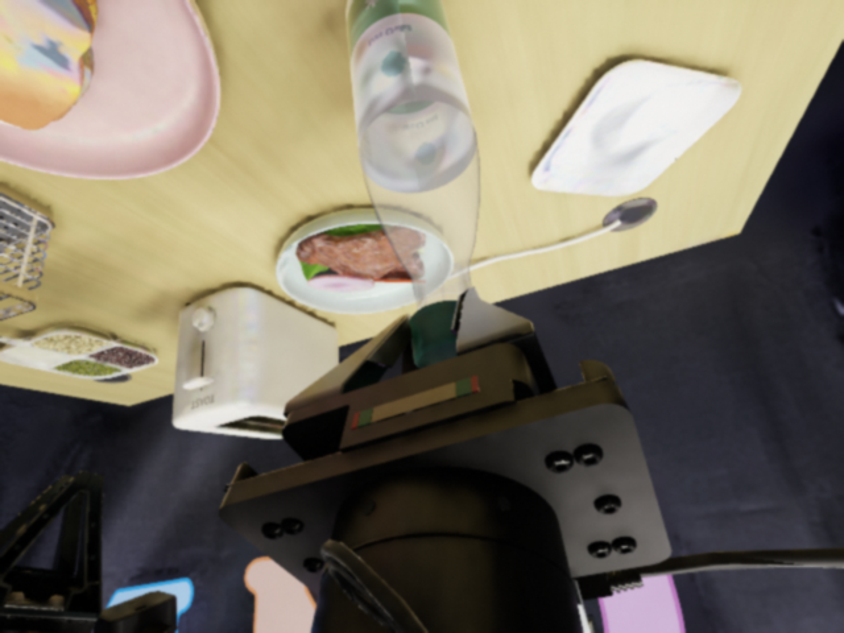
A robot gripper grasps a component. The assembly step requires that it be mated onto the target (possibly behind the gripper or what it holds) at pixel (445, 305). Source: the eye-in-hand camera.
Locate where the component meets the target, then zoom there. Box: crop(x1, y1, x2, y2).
crop(370, 260, 510, 400)
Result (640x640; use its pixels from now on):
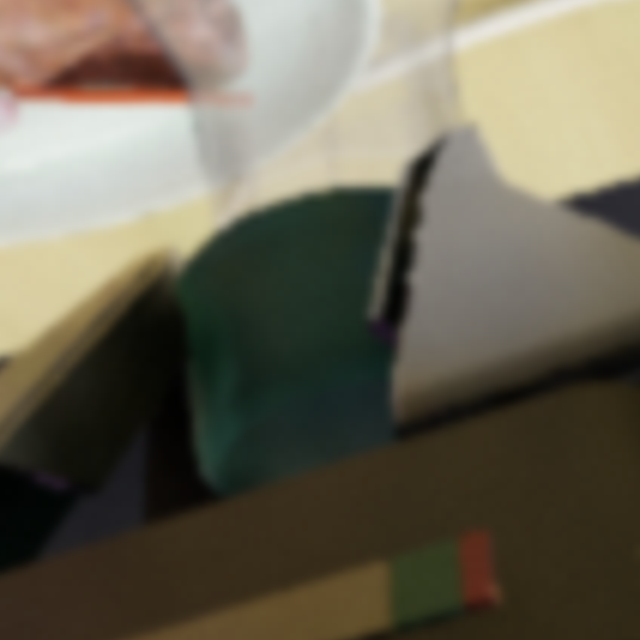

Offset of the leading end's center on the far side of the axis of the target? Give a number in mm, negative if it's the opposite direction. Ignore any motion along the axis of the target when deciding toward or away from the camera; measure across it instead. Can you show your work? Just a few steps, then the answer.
Leading end at [340, 289], target at [343, 207]
Gap along the axis ≈ 8.4 mm
Pushed straight on, it lands at [327, 211]
Its miss has a component of 0.4 px further from the camera
Scale that way ≈ 4.43 px/mm
Offset = 0.4 / 4.43 = 0.1 mm
Answer: 0.1

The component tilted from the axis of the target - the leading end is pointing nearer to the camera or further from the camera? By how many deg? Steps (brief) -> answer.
Leading end at [340, 289]
10 mm back along its center line: [355, 378]
If it were straight, that would be at [357, 387]
The difference has a component of 7.2 px nearer to the camera
At about 3.76 px/mm, that's 7.2 / 3.76 = 1.9 mm
Its back end leans asin(1.9 / 10) = 11° that way, so its leading end points further from the camera
Answer: 11° further

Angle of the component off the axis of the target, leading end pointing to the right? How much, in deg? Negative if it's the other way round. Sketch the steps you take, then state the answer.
Leading end at [340, 289]
10 mm back along its center line: [355, 378]
If it were straight, that would be at [357, 387]
The difference has a component of 0.8 px to the left
At about 10.85 px/mm, that's 0.8 / 10.85 = 0.1 mm
Its back end leans asin(0.1 / 10) = 1° that way, so its leading end points to the right
Answer: 1

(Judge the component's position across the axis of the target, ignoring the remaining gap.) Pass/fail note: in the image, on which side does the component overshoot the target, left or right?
Left
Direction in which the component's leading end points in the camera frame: [-0.10, -0.81, 0.58]
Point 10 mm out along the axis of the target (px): [360, 302]
